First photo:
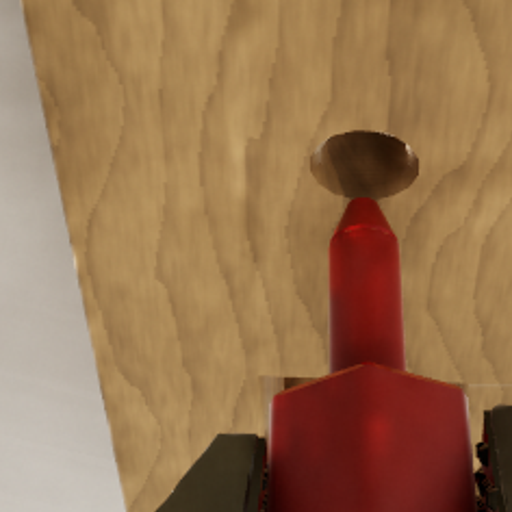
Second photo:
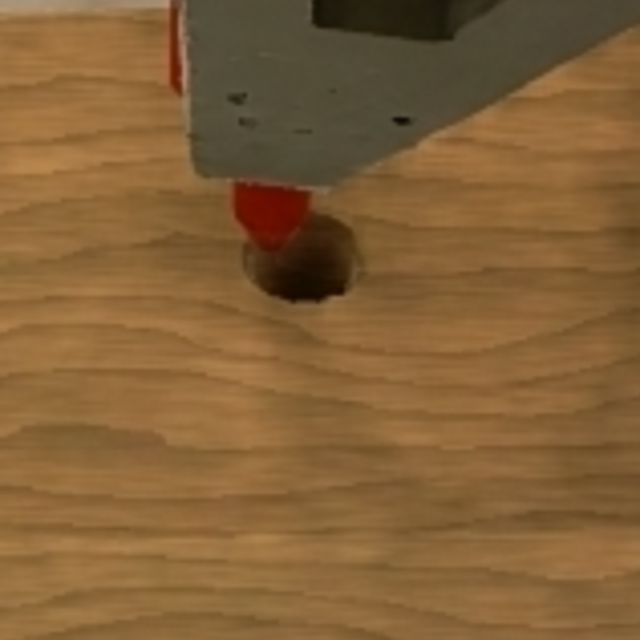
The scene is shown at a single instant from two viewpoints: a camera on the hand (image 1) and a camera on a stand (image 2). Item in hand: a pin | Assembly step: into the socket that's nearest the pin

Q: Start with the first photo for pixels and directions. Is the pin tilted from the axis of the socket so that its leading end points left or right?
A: Left

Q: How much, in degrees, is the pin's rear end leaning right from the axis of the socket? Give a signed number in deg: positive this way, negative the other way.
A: +3

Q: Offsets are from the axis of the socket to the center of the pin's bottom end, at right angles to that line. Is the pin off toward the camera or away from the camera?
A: away from the camera

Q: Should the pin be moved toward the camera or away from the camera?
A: toward the camera
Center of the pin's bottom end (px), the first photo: (362, 204)
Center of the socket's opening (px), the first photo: (364, 166)
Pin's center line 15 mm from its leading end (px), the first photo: (366, 340)
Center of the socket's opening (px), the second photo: (303, 257)
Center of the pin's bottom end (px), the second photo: (269, 239)
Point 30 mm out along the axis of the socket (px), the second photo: (315, 24)
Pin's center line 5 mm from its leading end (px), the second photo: (271, 204)
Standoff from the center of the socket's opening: 2.4 mm
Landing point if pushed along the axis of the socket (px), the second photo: (268, 257)
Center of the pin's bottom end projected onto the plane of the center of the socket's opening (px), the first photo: (363, 185)

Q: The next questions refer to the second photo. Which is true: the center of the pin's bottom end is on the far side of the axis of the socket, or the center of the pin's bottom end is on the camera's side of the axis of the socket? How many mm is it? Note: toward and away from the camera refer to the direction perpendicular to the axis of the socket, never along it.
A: 0.3 mm to the camera's side

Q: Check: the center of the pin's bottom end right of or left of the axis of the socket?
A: Left

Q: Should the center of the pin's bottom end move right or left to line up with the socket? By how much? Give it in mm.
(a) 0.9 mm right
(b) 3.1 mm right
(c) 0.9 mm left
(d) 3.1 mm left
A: b
